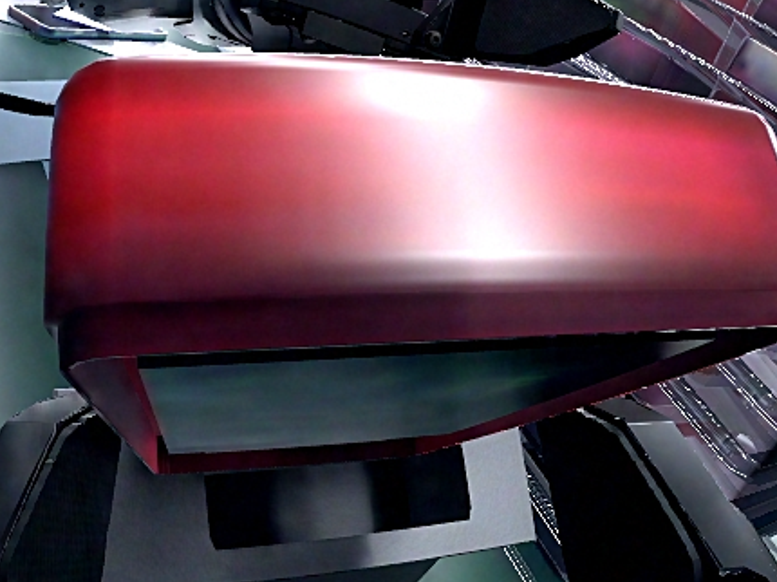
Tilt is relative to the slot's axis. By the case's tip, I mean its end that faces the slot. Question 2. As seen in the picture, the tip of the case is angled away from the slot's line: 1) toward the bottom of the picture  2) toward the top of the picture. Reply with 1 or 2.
2
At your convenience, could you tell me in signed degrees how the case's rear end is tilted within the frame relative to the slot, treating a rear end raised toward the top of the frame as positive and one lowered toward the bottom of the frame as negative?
-4.5°
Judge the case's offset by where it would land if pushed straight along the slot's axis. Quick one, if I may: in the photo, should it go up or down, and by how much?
Down, 13.9 mm
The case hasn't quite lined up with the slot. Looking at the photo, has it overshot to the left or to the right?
It has overshot to the left.
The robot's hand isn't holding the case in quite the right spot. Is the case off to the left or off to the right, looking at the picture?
It's off to the left.
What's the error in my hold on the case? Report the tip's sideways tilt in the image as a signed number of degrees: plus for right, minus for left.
3.0°
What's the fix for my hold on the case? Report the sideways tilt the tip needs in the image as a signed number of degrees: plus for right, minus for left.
-3.0°
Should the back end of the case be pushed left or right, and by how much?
Right, 3.0°
